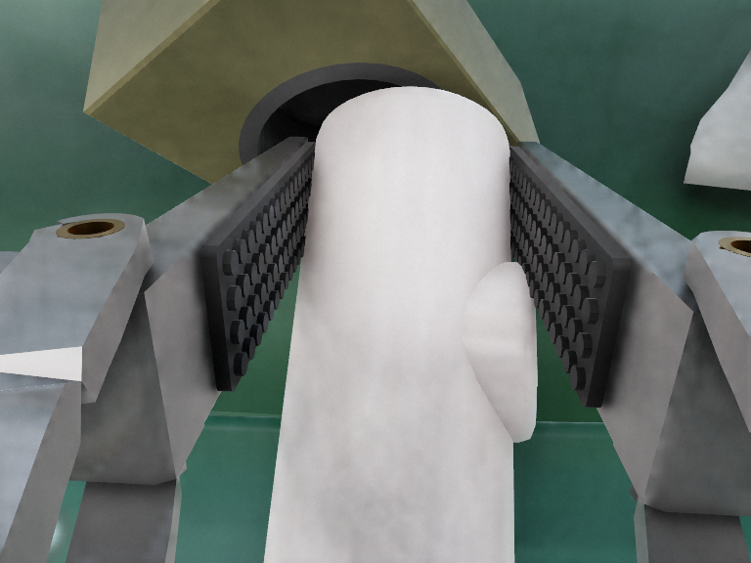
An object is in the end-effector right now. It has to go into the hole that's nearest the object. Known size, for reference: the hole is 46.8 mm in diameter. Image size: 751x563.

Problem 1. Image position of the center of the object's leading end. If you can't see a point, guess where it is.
[412, 142]

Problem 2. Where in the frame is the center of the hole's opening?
[352, 152]

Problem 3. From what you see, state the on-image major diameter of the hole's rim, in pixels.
188 px

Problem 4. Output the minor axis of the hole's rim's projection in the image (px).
126 px

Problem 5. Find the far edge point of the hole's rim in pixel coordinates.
[364, 205]

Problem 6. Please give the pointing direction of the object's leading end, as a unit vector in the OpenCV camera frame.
[0.07, -0.94, 0.33]

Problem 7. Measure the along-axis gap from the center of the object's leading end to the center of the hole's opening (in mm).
4 mm

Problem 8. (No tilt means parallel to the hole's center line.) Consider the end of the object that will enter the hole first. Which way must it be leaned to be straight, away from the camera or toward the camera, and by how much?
Away from the camera, 7°

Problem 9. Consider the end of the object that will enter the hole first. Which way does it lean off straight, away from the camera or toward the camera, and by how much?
Toward the camera, 7°

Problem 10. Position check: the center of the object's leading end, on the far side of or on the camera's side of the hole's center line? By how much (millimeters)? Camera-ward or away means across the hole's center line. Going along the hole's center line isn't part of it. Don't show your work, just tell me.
camera's side, 5 mm

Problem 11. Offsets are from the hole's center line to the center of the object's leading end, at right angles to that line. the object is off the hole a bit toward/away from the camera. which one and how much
toward, 5 mm

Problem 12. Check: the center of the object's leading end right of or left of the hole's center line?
right
